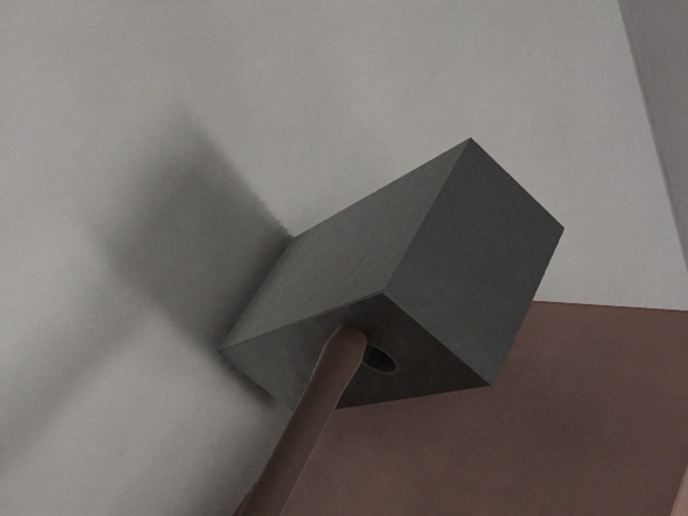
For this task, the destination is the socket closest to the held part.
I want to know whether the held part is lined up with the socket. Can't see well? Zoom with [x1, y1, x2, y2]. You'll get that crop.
[200, 260, 450, 510]
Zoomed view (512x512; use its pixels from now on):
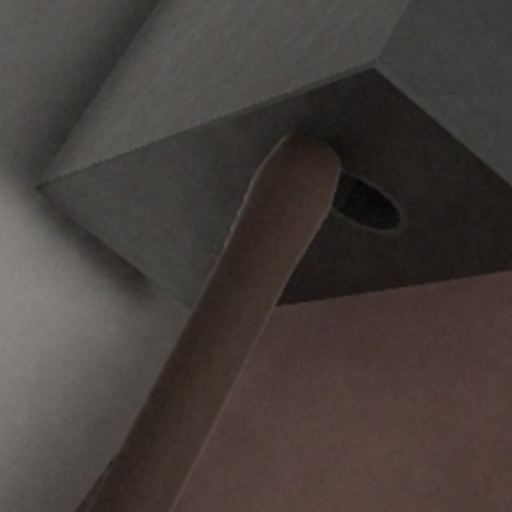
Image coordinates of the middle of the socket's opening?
[357, 201]
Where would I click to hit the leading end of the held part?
[310, 156]
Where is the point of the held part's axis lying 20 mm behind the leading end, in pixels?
[229, 314]
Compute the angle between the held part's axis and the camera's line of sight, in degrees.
55.9
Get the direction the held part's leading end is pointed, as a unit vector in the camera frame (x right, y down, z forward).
[0.39, -0.68, 0.63]
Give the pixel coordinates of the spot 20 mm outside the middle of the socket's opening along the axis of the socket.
[268, 363]
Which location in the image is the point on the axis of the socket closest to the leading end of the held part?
[351, 212]
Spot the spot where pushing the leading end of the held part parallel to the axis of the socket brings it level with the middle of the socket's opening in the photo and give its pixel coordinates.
[316, 144]
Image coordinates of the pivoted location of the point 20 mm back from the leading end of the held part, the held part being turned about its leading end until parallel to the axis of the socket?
[215, 322]
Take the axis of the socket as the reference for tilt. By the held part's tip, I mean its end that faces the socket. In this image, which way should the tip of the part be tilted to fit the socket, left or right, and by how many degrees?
Right, 2.5 degrees
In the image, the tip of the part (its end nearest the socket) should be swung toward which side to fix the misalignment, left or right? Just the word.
right
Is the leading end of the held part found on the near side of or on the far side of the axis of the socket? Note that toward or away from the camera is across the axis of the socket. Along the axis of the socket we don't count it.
near side
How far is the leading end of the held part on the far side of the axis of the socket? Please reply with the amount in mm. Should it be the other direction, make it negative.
-7.2
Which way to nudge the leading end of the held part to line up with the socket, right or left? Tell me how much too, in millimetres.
6.5 mm right
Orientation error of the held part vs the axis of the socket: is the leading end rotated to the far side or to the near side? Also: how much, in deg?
9.5° to the far side
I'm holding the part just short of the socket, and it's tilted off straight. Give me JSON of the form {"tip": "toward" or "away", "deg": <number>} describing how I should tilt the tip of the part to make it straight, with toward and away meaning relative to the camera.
{"tip": "toward", "deg": 9.5}
